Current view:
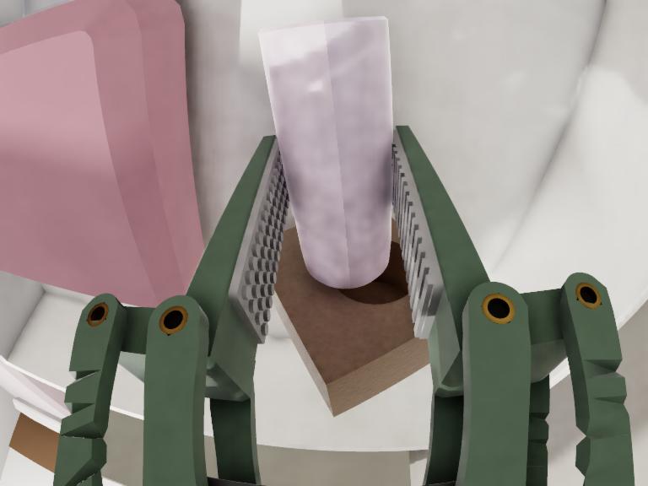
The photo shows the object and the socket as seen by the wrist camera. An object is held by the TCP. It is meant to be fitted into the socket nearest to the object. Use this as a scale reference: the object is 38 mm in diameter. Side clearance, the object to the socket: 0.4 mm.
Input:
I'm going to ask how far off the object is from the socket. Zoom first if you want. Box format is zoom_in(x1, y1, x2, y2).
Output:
zoom_in(170, 0, 570, 400)
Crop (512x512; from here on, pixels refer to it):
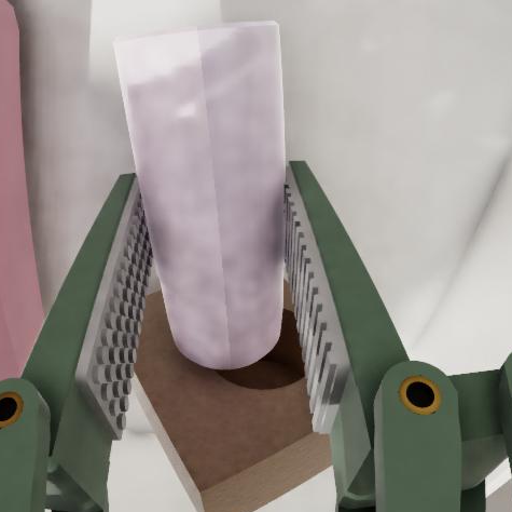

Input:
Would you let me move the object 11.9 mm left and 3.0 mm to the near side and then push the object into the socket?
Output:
Not yet. That move goes the wrong way. Shift the object 11.9 mm right and 3.0 mm to the near side. Then push it straight in.

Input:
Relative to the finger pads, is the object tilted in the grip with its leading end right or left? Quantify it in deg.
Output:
Right, 0.3°
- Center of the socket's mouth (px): x=262, y=343
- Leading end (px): x=227, y=334
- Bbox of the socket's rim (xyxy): [205, 305, 319, 389]
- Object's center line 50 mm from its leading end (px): x=214, y=197
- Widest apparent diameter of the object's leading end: 100 px
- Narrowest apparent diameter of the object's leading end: 68 px
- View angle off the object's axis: 47.0°
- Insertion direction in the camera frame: [0.10, 0.75, 0.66]
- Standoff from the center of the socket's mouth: 1.7 mm
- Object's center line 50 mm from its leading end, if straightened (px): x=217, y=199
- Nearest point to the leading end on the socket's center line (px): x=262, y=339
